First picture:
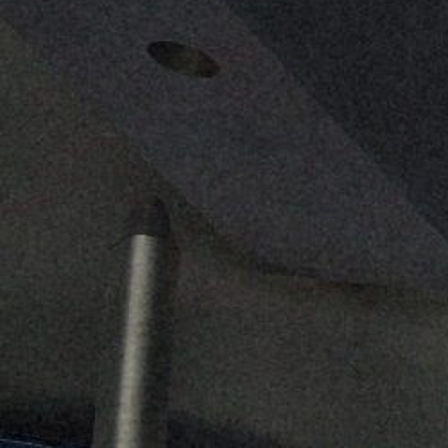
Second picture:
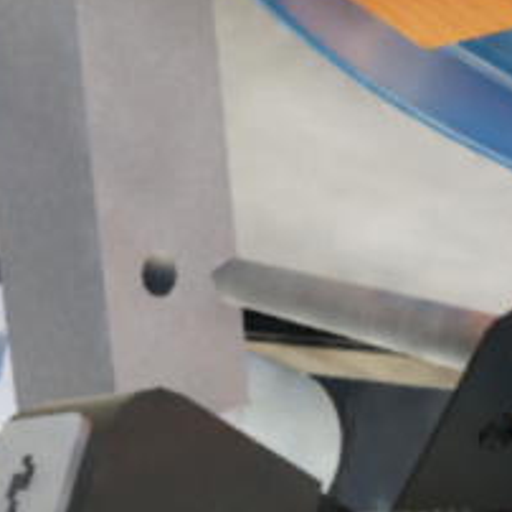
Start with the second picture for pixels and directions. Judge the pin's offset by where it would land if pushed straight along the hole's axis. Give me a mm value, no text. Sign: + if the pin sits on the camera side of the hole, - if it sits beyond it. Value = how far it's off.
2.1
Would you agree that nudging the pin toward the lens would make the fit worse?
Yes
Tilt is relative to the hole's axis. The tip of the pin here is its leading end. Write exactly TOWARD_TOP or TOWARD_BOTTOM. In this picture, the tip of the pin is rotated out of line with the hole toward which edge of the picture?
TOWARD_TOP
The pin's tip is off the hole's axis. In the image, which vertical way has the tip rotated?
Up
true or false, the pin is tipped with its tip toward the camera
false
